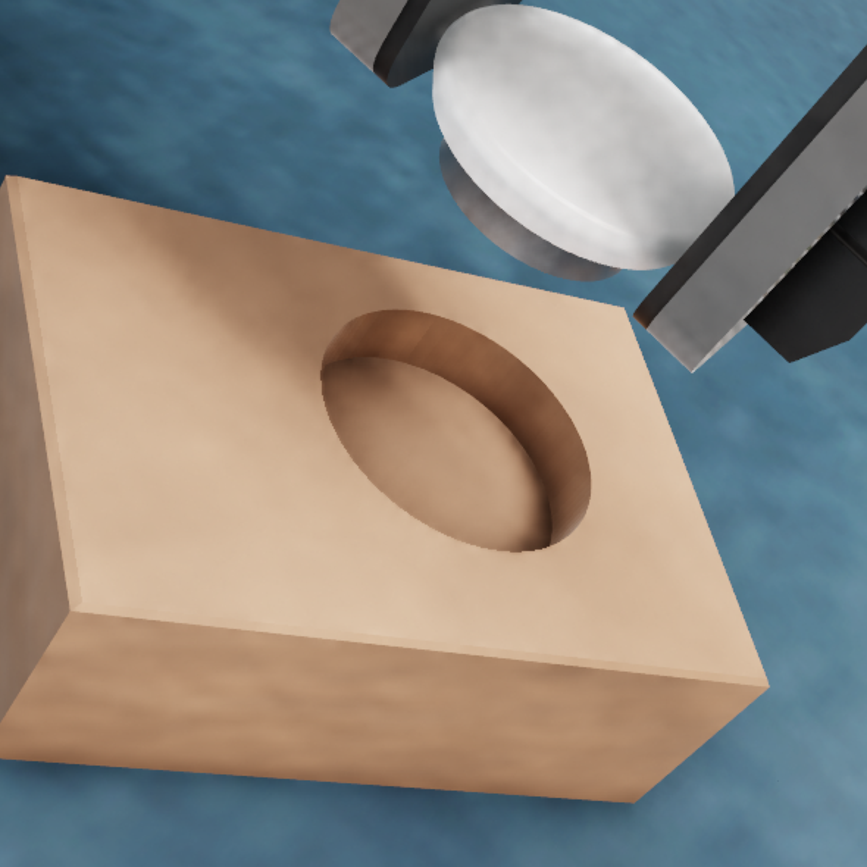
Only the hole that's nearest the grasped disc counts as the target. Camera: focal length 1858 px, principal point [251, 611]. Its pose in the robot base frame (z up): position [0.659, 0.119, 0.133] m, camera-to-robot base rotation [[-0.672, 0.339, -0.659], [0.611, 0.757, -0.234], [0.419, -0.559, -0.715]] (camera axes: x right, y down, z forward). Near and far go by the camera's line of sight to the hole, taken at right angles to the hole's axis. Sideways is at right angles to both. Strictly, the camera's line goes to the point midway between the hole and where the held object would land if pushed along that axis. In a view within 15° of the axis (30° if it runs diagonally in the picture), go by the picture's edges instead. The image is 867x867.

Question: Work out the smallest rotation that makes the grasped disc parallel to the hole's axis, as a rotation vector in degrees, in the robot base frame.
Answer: [0, -1, 0]
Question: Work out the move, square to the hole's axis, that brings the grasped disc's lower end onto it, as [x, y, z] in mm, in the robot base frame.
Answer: [-3.2, 6.3, 0.0]
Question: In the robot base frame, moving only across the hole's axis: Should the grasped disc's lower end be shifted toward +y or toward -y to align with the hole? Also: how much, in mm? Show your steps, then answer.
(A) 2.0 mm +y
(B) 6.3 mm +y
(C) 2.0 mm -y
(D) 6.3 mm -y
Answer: Move to the right ≈ 7.0 mm, along [-0.32, 0.95, 0.00]
Move further from the camera ≈ 1.0 mm, along [-0.95, -0.32, 0.00]
y: 7.0 × 0.95 + 1.0 × -0.32 = 6.3 mm
=> B
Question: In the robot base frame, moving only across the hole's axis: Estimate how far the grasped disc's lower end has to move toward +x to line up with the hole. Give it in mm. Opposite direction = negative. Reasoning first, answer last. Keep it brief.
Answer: Move to the right ≈ 7.0 mm, along [-0.32, 0.95, 0.00]
Move further from the camera ≈ 1.0 mm, along [-0.95, -0.32, 0.00]
x: 7.0 × -0.32 + 1.0 × -0.95 = -3.2 mm
=> -3.2
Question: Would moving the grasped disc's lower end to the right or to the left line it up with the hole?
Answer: Right
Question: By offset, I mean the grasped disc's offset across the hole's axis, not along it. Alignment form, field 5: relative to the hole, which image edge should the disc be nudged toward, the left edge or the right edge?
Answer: Right edge
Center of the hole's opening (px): [459, 426]
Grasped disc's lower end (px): [536, 198]
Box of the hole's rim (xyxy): [321, 309, 591, 551]
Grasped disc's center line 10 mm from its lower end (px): [600, 111]
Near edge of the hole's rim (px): [400, 507]
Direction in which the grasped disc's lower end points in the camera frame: [-0.41, 0.56, 0.72]
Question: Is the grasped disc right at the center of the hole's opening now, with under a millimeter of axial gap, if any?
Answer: No
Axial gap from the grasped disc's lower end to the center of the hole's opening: 25.2 mm
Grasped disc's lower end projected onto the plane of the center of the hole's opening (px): [397, 387]
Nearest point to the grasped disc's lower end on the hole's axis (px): [604, 242]
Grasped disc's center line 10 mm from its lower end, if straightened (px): [601, 110]
